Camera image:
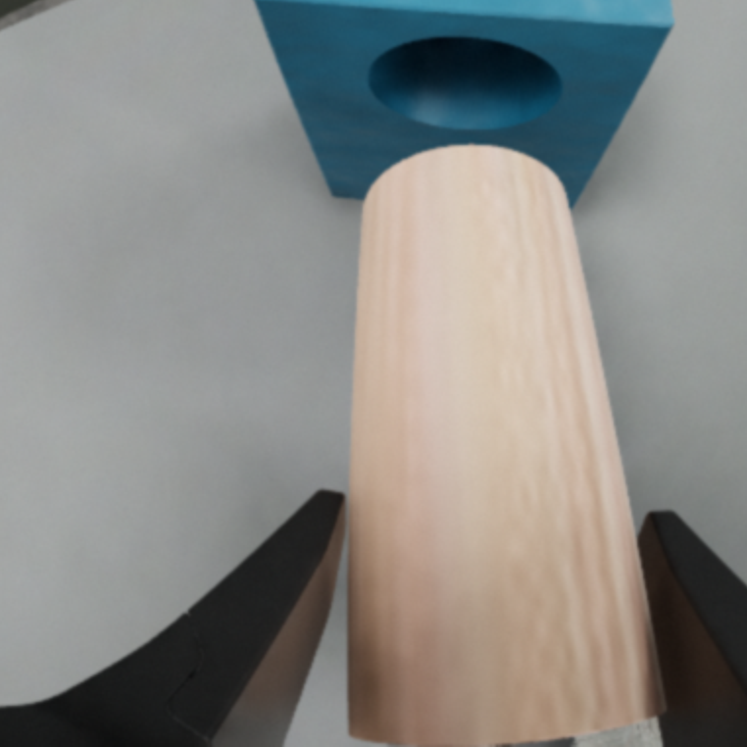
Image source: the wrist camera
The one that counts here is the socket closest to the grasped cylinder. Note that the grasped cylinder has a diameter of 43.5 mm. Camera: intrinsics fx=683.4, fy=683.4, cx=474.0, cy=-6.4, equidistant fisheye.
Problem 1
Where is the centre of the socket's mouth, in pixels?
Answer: (464, 88)
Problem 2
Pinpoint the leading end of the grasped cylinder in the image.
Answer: (465, 215)
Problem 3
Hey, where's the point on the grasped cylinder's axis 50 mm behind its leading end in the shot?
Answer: (482, 435)
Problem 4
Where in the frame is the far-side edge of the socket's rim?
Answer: (462, 129)
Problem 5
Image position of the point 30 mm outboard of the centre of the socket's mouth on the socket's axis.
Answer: (456, 213)
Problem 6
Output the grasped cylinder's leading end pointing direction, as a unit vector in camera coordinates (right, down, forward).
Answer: [-0.06, -0.53, 0.85]
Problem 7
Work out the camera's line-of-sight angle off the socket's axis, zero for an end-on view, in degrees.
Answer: 62°
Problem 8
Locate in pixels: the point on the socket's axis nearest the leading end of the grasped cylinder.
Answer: (456, 213)
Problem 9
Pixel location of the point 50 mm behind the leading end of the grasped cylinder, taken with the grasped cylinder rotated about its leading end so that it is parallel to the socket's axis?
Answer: (451, 451)
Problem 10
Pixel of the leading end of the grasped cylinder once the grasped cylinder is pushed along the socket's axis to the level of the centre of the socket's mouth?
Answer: (472, 91)
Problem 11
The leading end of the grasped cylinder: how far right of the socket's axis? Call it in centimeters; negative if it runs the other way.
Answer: 0.19
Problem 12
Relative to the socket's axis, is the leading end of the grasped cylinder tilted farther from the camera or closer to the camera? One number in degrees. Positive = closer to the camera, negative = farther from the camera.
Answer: -22
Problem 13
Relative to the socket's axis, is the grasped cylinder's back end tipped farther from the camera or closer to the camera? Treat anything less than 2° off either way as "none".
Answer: Closer
